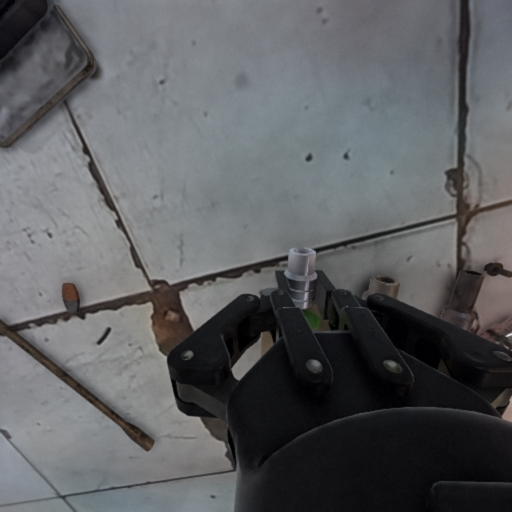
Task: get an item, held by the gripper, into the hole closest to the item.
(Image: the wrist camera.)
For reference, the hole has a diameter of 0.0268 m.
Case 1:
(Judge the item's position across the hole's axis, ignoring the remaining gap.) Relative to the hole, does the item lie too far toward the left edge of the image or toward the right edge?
It lies too far toward the left edge.

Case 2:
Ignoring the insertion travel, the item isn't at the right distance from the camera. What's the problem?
It's too far from the camera.

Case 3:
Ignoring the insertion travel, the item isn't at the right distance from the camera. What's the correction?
Bring it closer to the camera.

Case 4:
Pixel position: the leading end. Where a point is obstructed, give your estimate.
(298, 300)

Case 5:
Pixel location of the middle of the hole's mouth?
(302, 318)

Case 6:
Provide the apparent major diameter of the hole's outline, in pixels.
34

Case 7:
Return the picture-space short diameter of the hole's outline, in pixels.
19

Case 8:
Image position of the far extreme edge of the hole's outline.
(302, 309)

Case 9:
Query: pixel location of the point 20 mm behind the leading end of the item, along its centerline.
(300, 278)

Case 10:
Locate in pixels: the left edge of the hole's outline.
(285, 316)

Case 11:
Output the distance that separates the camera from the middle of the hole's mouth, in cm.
17.7 cm

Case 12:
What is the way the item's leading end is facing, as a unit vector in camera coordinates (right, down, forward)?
[0.00, 0.95, 0.31]

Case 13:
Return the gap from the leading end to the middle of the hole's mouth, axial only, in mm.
13.9

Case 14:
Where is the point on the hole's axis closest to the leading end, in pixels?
(303, 303)

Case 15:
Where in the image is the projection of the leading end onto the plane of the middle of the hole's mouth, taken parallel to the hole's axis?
(297, 315)
